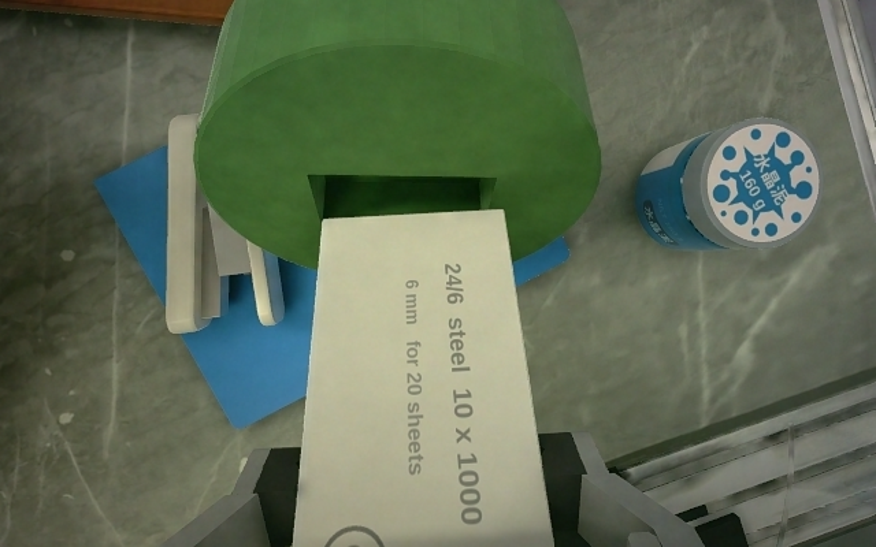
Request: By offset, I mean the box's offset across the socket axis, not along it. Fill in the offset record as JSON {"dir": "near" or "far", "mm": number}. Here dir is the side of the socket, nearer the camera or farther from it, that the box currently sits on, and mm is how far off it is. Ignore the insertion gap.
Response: {"dir": "far", "mm": 6.7}
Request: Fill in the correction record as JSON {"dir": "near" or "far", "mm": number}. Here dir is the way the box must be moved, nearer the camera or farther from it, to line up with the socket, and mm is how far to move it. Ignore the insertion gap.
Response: {"dir": "near", "mm": 6.7}
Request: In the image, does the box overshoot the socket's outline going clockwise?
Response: No.
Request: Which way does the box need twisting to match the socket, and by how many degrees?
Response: Clockwise, 5°
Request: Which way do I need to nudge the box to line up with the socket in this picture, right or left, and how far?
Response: Left, 4.4 mm
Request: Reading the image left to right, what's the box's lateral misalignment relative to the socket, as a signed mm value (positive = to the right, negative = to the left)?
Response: +4.4 mm
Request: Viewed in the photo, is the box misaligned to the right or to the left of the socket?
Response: Right
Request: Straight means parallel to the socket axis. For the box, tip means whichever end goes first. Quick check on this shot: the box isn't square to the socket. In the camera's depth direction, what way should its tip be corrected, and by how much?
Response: Toward the camera, 6°
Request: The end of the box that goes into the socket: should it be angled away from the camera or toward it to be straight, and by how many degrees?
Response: Toward the camera, 6°
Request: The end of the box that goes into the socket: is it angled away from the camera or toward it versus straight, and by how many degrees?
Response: Away from the camera, 6°
